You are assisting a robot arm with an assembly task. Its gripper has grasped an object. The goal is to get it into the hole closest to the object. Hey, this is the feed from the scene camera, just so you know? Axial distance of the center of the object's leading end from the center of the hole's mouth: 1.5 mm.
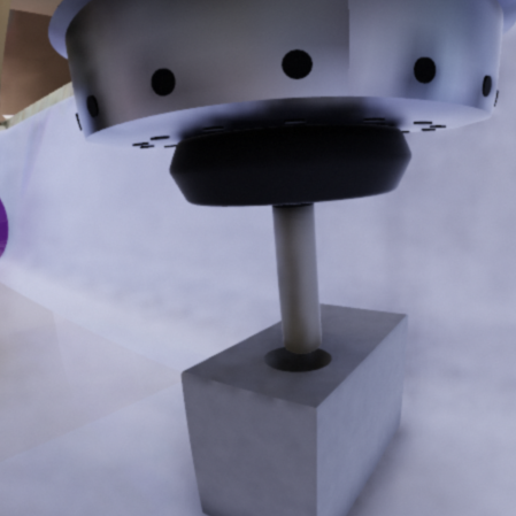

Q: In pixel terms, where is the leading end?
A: x=303, y=348

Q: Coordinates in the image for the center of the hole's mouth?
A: x=297, y=358

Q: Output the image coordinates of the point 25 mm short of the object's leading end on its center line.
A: x=294, y=226

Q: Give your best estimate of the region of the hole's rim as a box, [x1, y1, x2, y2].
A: [263, 346, 331, 371]

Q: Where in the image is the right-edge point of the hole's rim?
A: x=331, y=357

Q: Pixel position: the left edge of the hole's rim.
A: x=263, y=358

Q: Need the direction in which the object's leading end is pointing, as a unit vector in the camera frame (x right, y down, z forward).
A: [0.05, 0.96, 0.27]

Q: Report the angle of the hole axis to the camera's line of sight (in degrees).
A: 67°

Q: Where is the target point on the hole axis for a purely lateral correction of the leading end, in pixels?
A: x=297, y=351

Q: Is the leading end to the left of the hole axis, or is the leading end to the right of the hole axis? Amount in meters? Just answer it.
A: Right, 0.0011 m

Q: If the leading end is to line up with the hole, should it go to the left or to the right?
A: Left

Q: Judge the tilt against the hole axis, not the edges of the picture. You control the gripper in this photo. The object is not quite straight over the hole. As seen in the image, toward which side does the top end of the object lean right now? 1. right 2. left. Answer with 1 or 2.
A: 2

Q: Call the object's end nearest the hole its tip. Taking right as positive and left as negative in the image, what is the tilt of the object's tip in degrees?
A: 4°

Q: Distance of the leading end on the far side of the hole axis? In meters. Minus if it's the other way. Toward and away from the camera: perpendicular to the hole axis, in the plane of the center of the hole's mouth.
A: 0.0018

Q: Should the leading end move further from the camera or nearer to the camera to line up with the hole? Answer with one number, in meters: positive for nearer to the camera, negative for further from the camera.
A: 0.0018

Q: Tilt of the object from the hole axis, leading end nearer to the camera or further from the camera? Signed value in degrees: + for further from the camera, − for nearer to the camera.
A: 5
